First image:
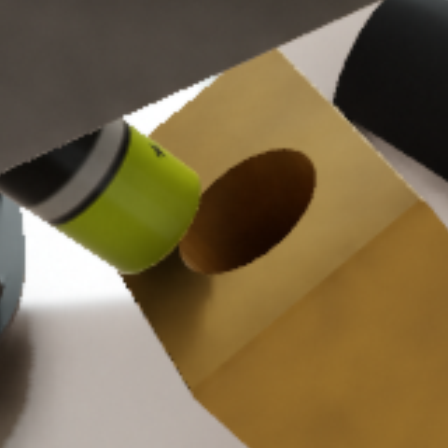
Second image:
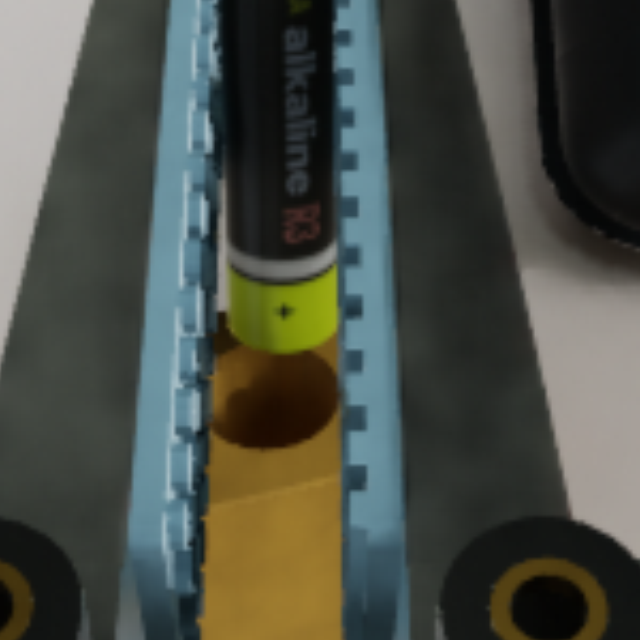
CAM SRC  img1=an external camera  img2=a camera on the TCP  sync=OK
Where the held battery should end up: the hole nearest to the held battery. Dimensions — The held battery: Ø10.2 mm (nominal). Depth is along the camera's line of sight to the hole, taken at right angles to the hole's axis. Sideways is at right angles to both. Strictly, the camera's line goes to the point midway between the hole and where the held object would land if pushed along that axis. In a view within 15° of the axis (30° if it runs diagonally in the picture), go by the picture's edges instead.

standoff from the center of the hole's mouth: 1 mm
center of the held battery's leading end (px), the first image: (171, 231)
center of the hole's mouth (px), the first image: (247, 209)
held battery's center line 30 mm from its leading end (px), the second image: (278, 45)

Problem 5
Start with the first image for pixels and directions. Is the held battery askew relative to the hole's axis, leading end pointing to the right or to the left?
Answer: right

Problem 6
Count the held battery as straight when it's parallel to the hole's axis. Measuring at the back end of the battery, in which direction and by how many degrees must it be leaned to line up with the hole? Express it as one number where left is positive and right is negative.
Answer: -9.5°
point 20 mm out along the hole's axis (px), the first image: (89, 39)
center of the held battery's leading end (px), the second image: (283, 333)
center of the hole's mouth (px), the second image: (267, 394)
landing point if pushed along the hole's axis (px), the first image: (178, 239)
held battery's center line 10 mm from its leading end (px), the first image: (74, 163)
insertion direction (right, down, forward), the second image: [0.08, 0.77, 0.64]
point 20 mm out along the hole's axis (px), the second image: (256, 235)

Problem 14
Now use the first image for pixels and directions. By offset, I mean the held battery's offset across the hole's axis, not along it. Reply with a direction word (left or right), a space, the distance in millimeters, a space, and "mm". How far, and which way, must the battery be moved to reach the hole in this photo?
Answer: right 6 mm
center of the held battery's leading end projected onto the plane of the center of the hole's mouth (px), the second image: (283, 341)

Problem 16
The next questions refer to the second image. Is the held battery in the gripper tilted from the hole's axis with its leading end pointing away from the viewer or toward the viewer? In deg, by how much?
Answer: toward, 10.6 degrees
